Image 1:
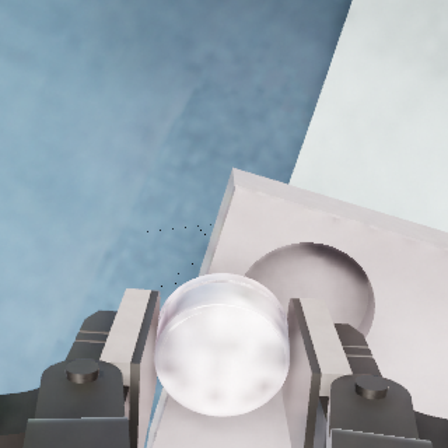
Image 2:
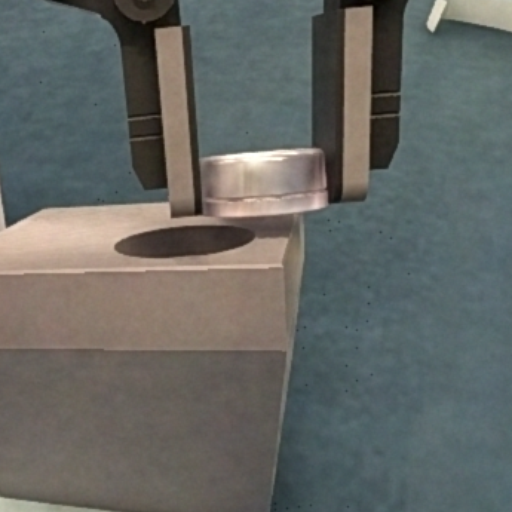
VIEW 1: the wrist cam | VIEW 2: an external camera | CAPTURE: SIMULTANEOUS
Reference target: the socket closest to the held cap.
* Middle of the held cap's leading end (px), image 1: (222, 332)
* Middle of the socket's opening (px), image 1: (304, 309)
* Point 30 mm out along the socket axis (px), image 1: (322, 375)
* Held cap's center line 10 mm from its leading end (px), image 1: (222, 357)
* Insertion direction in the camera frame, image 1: [0.00, -0.32, 0.95]
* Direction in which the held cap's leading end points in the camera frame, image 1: [0.02, -0.42, 0.91]
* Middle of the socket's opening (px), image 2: (183, 240)
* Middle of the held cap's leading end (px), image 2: (261, 210)
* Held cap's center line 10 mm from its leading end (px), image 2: (259, 163)
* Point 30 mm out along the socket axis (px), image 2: (172, 96)
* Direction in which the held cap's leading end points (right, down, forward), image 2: [0.09, 0.98, 0.19]
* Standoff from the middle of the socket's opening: 4.2 mm
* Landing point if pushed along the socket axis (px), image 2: (262, 228)
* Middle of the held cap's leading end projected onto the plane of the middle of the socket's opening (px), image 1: (222, 324)
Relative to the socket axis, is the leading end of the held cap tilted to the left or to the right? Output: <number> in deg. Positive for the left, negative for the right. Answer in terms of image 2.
0
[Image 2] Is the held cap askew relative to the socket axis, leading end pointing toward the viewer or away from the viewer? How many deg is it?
6° toward
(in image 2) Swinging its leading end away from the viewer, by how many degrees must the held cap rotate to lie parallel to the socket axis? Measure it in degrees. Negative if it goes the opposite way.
6
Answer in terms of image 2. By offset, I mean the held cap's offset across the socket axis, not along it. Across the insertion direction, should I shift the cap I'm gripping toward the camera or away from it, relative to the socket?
I should shift it toward the camera.
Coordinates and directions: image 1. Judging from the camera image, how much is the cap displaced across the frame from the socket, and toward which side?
17.9 mm toward the left
